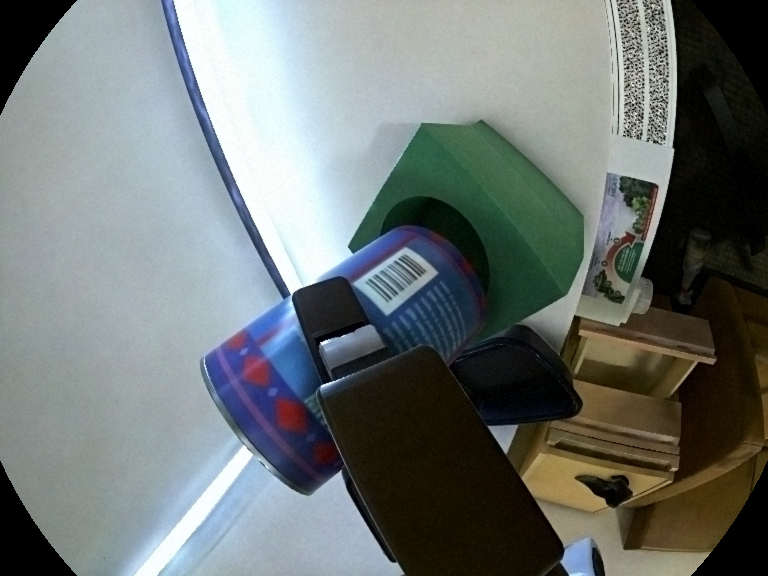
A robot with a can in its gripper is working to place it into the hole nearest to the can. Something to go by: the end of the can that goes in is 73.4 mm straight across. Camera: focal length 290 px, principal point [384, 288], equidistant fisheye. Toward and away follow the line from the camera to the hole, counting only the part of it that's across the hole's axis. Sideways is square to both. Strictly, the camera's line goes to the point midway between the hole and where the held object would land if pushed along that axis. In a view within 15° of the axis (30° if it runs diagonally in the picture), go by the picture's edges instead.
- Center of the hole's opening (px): [428, 263]
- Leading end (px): [430, 285]
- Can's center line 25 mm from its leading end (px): [399, 312]
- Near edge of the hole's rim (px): [476, 231]
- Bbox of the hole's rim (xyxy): [379, 196, 489, 323]
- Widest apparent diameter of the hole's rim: 135 px
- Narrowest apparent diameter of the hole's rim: 99 px
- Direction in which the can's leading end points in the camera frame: [0.71, -0.53, 0.46]
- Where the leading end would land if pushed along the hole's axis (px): [438, 280]
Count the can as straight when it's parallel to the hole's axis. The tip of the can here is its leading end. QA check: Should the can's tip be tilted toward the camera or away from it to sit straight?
The tip should be tilted 9° away from the camera.
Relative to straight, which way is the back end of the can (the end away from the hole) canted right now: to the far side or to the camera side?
Far side
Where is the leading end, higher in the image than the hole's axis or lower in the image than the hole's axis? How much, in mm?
11.2 mm lower
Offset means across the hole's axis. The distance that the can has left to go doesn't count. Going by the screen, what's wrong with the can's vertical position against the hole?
It's low
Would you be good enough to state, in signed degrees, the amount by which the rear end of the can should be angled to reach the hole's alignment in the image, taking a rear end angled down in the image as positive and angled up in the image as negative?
-6°
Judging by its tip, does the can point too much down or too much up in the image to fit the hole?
up
